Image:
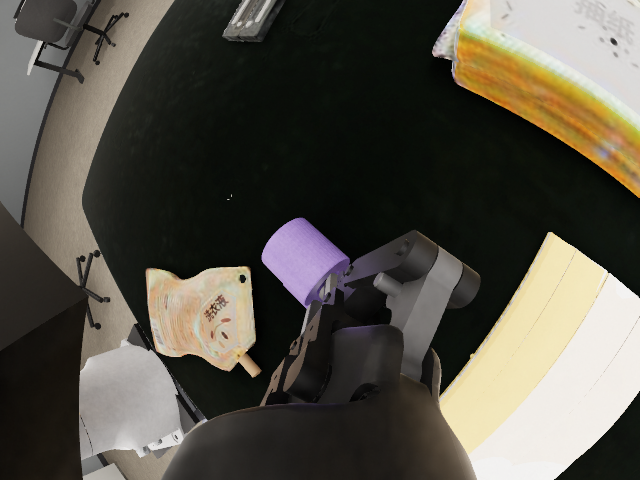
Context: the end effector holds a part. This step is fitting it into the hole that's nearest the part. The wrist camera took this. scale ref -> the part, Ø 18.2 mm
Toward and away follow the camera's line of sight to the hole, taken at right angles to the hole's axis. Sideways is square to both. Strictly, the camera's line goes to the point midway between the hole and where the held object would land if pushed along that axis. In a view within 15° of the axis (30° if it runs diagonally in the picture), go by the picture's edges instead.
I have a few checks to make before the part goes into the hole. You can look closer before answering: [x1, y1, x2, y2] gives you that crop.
[270, 240, 370, 340]
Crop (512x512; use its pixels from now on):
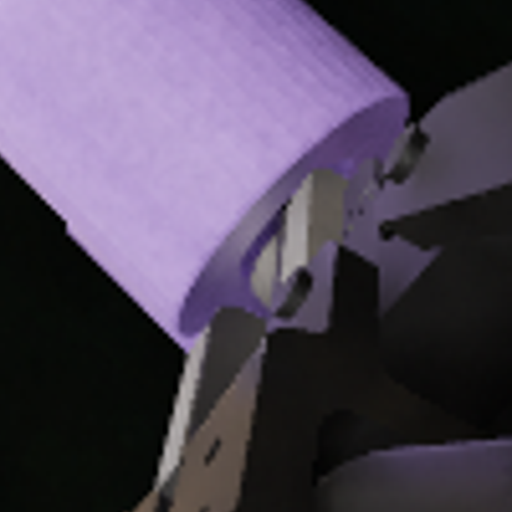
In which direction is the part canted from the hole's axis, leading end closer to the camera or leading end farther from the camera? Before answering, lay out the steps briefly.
If it were straight, the part would be seen about 78° from end-on
It's seen about 64° from end-on
Its rear end leans 78 - 64 = 14° closer to the camera, so its leading end points farther from the camera
=> farther
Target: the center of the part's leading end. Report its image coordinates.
(296, 249)
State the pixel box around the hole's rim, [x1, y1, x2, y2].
[238, 159, 351, 276]
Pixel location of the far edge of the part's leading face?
(315, 267)
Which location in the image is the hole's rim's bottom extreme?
(240, 276)
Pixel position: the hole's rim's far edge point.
(308, 231)
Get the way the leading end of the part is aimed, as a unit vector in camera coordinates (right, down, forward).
[-0.62, -0.56, 0.55]
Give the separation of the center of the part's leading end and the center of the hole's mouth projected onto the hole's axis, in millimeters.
3.1 mm
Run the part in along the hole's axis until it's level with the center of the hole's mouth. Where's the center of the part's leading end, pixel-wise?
(278, 232)
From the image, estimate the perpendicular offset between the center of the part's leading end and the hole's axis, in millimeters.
3.2 mm
